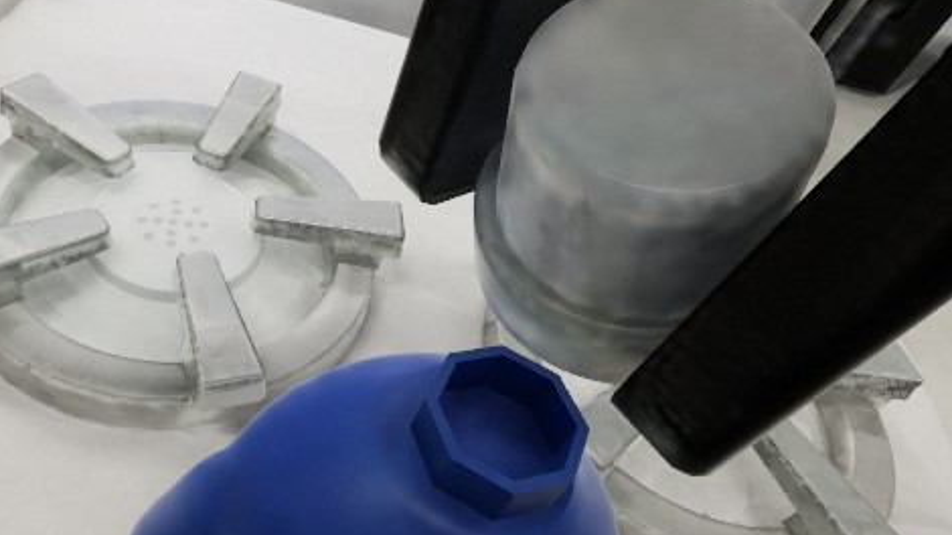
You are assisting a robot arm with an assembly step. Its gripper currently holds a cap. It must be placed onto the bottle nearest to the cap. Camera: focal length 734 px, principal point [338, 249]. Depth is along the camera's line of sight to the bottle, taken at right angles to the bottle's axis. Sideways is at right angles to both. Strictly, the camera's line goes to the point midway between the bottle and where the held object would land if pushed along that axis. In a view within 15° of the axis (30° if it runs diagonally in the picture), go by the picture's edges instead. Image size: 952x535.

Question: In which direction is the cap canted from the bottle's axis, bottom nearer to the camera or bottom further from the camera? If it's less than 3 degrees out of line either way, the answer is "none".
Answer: further

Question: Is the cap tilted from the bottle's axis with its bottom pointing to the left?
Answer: no

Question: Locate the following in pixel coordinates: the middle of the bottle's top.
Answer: [508, 413]

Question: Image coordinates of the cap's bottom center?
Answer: [613, 254]

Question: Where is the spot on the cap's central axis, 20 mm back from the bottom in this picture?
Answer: [656, 113]

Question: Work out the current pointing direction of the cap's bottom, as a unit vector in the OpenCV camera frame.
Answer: [0.18, 0.47, 0.86]

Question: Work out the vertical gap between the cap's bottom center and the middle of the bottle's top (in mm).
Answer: 26.6 mm

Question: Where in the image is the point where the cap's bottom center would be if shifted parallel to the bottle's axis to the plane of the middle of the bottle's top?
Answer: [505, 410]

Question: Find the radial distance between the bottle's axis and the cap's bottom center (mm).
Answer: 0.4 mm
